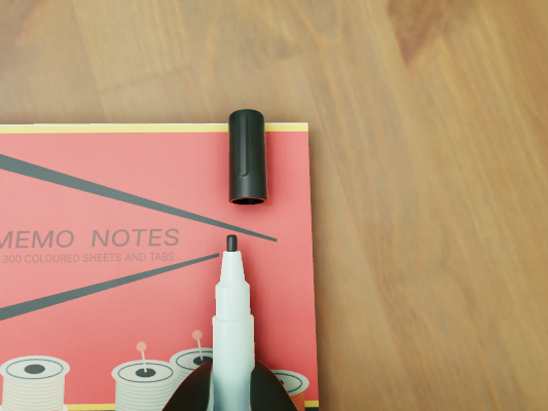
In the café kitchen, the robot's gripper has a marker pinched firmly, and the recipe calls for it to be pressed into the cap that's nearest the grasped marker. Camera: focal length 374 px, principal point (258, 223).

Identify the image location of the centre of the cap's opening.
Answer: (248, 201)
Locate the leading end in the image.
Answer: (231, 234)
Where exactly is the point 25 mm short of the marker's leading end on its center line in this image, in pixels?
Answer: (232, 305)
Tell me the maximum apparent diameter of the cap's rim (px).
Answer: 32
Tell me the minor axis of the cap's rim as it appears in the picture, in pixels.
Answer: 6
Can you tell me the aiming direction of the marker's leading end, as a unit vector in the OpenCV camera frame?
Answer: [-0.02, -1.00, 0.03]
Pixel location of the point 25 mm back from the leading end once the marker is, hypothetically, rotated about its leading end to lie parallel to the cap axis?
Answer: (232, 306)
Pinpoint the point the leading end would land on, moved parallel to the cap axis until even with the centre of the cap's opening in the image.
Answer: (231, 197)
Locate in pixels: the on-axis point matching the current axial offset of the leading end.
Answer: (248, 236)
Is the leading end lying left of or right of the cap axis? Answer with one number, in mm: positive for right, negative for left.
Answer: -6.2
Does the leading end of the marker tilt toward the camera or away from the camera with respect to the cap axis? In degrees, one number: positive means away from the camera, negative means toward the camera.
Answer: -6
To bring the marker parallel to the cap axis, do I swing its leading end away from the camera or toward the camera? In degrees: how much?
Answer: 6° away
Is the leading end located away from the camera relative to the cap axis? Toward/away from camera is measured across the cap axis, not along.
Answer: No
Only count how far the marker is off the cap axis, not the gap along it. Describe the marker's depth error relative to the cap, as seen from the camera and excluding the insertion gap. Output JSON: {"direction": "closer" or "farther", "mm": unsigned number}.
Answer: {"direction": "closer", "mm": 8.1}
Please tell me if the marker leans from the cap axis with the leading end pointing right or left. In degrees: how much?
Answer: 0°
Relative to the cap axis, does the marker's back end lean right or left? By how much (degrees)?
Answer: 0°
